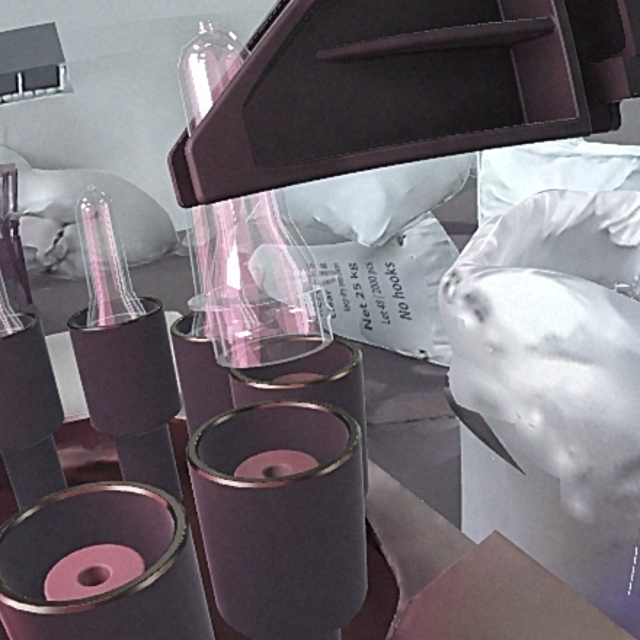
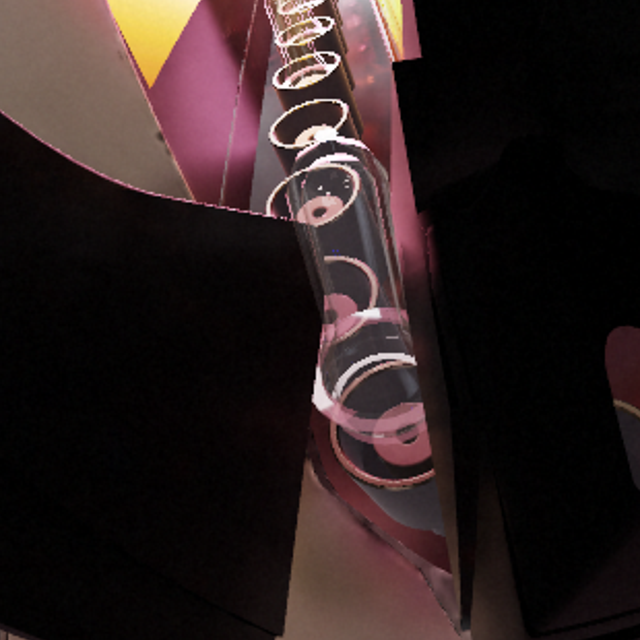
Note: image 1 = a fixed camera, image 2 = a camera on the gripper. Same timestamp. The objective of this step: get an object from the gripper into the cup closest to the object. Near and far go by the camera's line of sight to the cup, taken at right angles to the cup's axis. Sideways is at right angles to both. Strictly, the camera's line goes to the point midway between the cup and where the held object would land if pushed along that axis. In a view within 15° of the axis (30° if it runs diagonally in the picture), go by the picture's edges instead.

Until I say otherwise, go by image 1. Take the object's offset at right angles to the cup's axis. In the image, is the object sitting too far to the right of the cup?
Yes
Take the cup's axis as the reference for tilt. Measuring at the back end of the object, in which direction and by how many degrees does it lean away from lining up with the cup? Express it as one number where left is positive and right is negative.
+4°
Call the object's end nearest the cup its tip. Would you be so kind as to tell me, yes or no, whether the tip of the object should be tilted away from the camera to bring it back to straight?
Yes
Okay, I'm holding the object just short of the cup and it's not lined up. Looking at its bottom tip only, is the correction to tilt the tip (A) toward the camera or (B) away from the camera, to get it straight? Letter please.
B
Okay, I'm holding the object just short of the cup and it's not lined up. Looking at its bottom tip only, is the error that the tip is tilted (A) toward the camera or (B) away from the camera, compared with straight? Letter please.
A
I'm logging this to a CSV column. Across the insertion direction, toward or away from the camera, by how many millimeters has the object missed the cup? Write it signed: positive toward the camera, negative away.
-2
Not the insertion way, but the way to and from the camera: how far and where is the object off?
2 mm too far from the camera
